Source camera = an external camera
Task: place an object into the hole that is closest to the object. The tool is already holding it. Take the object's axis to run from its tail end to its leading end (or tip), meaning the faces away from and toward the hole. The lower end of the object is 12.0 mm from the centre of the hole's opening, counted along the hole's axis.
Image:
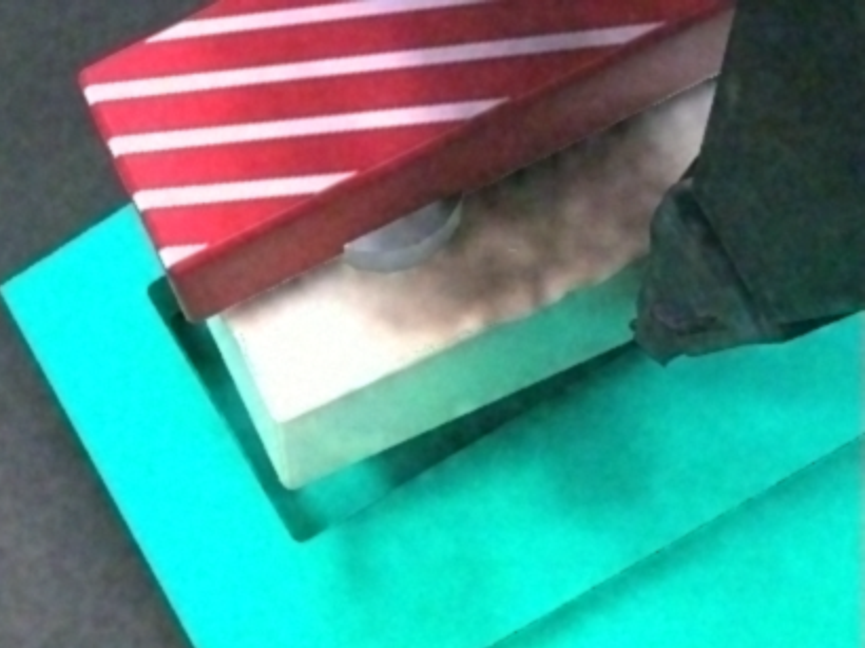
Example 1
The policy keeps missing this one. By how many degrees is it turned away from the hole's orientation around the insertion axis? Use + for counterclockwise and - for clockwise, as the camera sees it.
-5.7°

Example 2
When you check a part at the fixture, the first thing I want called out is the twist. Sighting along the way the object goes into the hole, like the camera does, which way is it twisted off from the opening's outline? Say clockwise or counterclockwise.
clockwise

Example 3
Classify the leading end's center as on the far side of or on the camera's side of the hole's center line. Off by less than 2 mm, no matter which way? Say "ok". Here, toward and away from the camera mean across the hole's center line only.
ok

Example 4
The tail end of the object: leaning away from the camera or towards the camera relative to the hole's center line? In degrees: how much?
Away, 7.4°

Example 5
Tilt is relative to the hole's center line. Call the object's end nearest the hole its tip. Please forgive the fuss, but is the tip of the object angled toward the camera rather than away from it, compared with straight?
Yes

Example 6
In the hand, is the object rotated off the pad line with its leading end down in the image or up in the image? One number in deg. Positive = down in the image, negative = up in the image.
+0.3

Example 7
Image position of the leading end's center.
(528, 218)

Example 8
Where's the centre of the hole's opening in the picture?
(483, 251)

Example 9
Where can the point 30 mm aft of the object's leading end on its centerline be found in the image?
(557, 28)

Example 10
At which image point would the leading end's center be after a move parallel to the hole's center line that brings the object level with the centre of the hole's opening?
(520, 259)

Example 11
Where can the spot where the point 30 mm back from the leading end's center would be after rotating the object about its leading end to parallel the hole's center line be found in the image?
(554, 70)
